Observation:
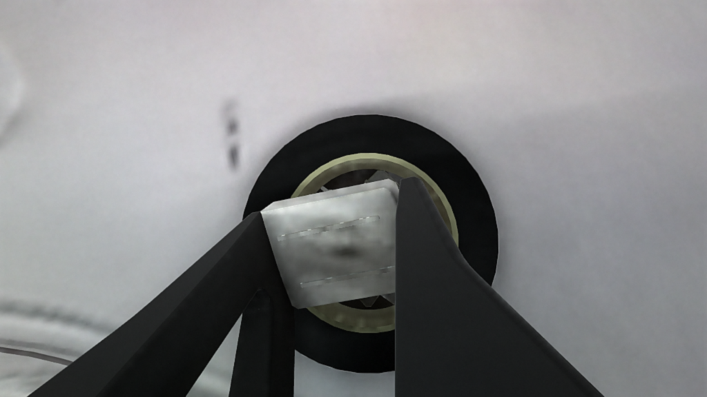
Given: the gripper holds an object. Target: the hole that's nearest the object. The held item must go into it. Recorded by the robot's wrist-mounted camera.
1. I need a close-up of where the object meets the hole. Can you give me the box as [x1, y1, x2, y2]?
[120, 37, 480, 397]
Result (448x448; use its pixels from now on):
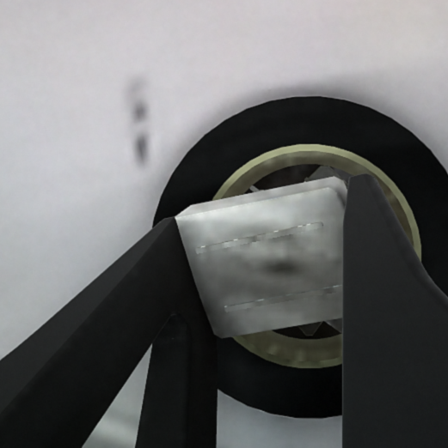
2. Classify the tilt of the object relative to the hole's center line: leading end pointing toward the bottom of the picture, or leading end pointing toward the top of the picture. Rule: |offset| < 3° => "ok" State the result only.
up
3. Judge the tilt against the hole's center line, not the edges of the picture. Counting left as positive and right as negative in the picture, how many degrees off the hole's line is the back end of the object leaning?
8°
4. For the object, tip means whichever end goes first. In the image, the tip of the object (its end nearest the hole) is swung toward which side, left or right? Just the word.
right
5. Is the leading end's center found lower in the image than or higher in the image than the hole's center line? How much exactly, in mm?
higher, 1.8 mm
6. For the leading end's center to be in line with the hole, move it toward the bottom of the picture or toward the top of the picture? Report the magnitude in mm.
down, 1.8 mm
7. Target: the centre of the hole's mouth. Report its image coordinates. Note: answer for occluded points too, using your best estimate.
(308, 255)
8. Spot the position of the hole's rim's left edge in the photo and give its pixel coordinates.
(203, 255)
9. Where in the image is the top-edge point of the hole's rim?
(308, 149)
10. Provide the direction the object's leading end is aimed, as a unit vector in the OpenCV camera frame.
[0.17, -0.24, 0.95]
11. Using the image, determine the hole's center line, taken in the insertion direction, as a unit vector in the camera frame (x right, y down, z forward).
[0.04, 0.05, 1.00]
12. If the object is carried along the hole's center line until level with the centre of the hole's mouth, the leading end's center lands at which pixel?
(289, 245)
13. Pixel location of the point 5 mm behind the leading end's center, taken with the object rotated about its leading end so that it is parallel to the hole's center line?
(285, 247)
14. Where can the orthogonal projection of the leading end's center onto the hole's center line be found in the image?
(308, 257)
